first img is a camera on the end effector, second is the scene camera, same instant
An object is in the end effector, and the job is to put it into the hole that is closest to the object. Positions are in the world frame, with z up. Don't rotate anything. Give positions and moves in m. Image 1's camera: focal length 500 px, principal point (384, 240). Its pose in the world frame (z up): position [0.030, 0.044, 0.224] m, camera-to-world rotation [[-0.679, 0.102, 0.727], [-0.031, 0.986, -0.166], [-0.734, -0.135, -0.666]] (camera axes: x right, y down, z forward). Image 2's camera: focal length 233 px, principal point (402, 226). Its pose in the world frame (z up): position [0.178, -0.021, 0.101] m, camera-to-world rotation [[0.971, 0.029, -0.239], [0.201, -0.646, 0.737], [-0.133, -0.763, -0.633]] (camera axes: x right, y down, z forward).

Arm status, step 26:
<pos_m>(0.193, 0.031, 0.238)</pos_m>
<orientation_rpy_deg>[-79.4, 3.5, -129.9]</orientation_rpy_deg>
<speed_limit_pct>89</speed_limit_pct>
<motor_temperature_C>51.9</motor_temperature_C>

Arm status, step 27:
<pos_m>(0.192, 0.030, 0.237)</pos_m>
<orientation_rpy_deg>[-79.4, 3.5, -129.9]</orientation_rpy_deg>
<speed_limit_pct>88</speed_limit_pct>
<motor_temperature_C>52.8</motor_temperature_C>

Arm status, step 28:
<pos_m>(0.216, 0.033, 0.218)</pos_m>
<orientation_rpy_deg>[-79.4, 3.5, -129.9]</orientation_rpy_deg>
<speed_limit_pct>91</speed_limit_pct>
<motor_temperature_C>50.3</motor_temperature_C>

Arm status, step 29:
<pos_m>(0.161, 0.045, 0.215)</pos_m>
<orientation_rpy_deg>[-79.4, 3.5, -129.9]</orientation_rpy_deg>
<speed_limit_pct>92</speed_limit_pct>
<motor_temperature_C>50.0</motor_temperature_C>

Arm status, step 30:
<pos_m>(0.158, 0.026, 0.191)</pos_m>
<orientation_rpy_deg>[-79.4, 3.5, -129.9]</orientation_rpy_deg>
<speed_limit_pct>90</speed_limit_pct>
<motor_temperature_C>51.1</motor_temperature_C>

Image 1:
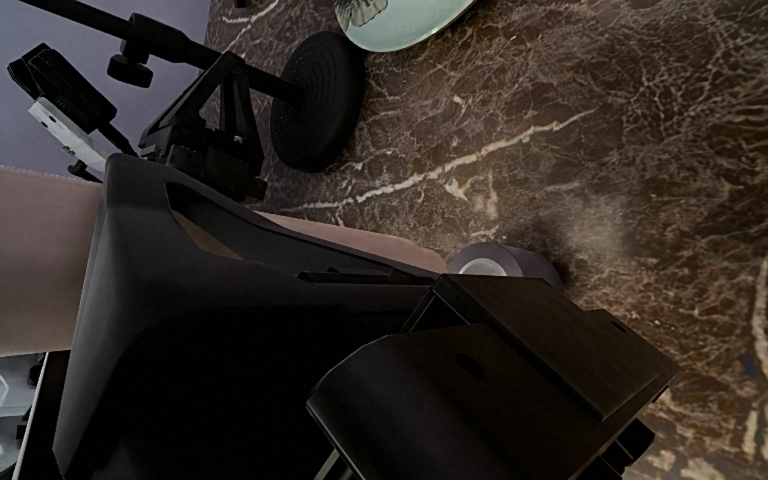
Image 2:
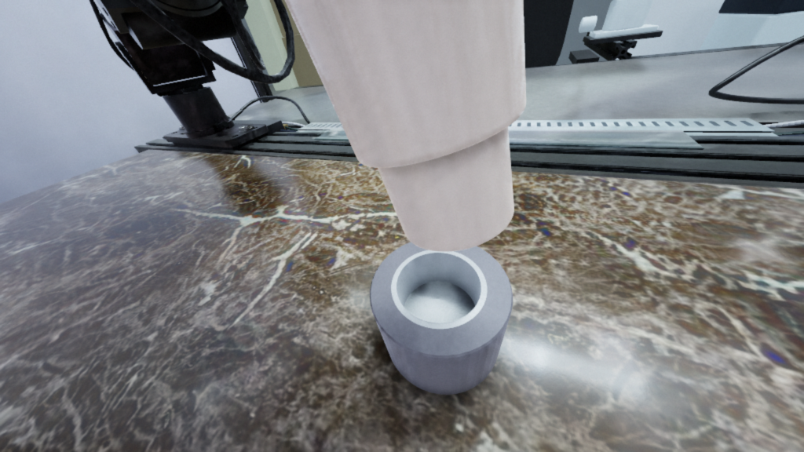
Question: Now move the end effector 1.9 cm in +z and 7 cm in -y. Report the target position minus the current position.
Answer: (0.000, -0.070, 0.019)
